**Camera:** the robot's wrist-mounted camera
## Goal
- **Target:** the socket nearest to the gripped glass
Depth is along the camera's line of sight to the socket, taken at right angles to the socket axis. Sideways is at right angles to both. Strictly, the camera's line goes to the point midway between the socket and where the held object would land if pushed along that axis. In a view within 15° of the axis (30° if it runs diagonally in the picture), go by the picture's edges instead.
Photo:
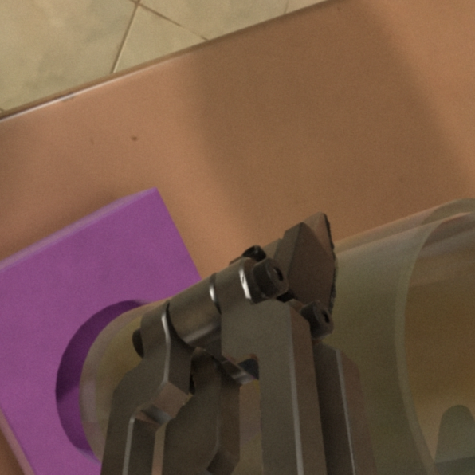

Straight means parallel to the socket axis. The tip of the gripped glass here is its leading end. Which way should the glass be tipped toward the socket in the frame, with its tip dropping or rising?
rising
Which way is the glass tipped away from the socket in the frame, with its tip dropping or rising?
dropping
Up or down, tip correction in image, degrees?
Up 12°
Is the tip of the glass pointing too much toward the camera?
Yes
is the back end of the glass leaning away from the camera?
yes
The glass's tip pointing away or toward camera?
toward
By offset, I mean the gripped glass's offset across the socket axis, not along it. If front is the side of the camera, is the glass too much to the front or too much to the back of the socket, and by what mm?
Too much to the front, 5.3 mm.
